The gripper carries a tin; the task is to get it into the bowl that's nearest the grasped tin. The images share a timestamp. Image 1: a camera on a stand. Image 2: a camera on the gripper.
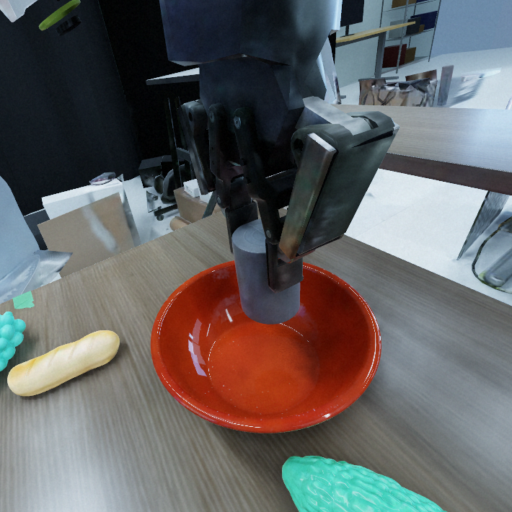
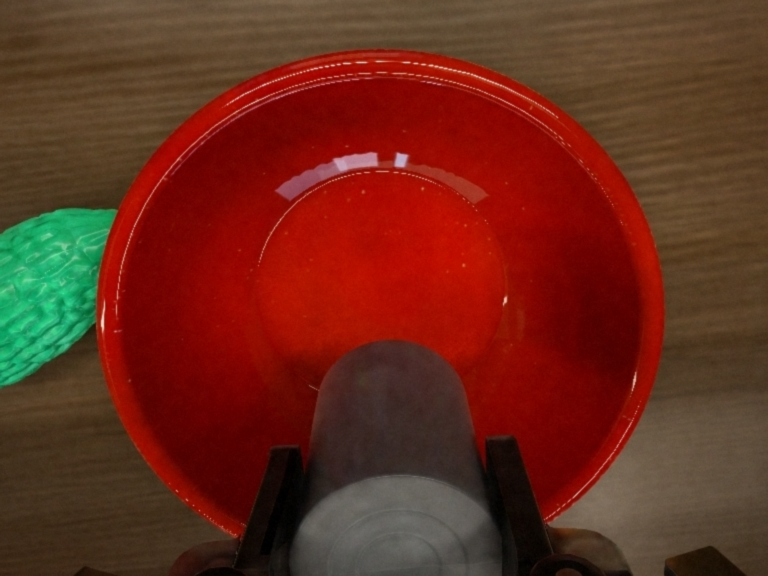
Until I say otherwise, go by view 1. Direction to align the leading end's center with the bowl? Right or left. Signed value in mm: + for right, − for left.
-11.6

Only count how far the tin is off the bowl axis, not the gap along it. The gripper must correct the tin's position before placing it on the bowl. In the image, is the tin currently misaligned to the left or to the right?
To the right

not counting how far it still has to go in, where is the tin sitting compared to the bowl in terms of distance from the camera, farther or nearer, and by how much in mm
farther, 9.4 mm

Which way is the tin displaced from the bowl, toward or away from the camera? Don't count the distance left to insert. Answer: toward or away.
away

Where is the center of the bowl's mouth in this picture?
x=255, y=318

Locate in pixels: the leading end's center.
x=270, y=303

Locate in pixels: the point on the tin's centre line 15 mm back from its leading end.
x=269, y=288

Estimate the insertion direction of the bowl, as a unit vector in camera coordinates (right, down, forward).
[0.19, 0.82, 0.53]

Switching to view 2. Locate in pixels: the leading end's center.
x=392, y=407

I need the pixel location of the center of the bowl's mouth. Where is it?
x=381, y=353

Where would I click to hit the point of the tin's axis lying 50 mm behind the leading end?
x=396, y=531

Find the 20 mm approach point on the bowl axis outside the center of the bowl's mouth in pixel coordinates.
x=381, y=386

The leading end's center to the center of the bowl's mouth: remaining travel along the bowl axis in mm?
4.9 mm

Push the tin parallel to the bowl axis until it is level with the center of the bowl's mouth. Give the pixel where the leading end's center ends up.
x=392, y=398

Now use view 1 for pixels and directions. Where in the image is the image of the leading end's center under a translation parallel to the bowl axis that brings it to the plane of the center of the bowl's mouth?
x=270, y=308

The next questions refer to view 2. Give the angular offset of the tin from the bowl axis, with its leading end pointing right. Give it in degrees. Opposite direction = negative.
0

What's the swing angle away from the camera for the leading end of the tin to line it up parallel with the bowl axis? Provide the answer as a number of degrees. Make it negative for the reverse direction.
+1

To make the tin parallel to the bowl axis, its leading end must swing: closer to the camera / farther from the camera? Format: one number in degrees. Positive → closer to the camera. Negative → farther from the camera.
-1
